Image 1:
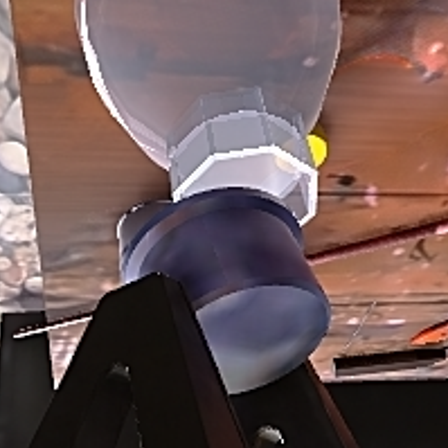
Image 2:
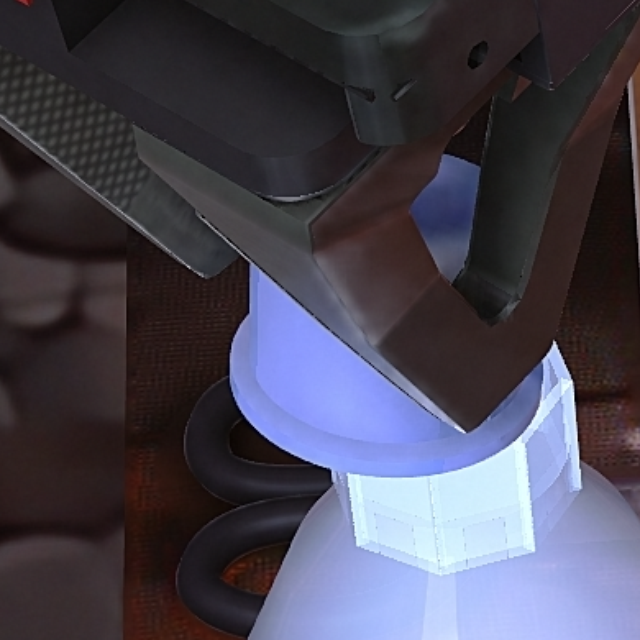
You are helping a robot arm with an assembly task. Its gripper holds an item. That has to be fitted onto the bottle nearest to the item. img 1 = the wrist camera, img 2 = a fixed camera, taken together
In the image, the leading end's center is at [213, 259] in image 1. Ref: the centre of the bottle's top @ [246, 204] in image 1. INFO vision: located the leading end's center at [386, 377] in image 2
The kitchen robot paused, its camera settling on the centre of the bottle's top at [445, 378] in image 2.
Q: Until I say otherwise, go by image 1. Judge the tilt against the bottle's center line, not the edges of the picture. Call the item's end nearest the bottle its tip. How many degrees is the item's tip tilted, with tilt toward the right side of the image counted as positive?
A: -9°

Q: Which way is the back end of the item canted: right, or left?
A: It's canted right.

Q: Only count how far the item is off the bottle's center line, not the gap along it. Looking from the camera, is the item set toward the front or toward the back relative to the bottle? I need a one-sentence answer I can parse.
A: It is set toward the back.

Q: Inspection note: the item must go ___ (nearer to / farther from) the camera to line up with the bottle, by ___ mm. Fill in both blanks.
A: Nearer to, 4.9 mm

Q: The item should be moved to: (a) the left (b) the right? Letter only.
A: b

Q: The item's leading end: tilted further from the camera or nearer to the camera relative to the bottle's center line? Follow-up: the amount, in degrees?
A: further, 2°

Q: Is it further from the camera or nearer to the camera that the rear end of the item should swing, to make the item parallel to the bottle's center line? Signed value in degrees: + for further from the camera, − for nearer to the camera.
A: 2
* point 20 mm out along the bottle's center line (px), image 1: [264, 291]
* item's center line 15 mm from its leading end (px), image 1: [237, 321]
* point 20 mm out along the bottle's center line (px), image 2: [430, 238]
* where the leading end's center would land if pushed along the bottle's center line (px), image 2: [392, 426]
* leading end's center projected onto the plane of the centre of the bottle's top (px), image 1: [208, 230]

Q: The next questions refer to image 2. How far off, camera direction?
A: 6.5 mm too close to the camera.

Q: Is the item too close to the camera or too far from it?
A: Too close
